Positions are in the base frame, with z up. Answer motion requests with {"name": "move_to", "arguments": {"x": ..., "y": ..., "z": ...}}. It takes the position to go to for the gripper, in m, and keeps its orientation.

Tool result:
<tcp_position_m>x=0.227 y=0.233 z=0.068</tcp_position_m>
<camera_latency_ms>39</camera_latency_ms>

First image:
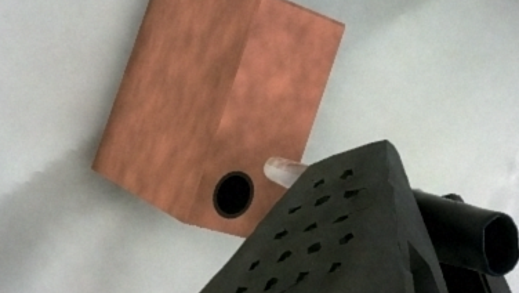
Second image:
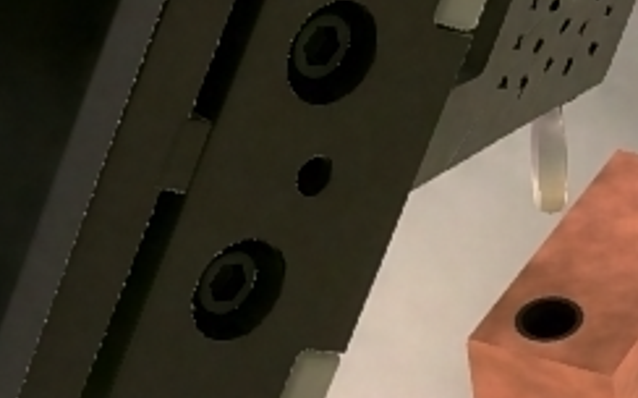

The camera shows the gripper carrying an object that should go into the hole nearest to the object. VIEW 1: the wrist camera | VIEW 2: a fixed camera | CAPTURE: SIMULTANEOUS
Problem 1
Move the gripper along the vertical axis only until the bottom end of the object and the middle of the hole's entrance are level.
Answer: {"name": "move_to", "arguments": {"x": 0.227, "y": 0.233, "z": 0.058}}
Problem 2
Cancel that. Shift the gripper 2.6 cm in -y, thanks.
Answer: {"name": "move_to", "arguments": {"x": 0.227, "y": 0.207, "z": 0.068}}
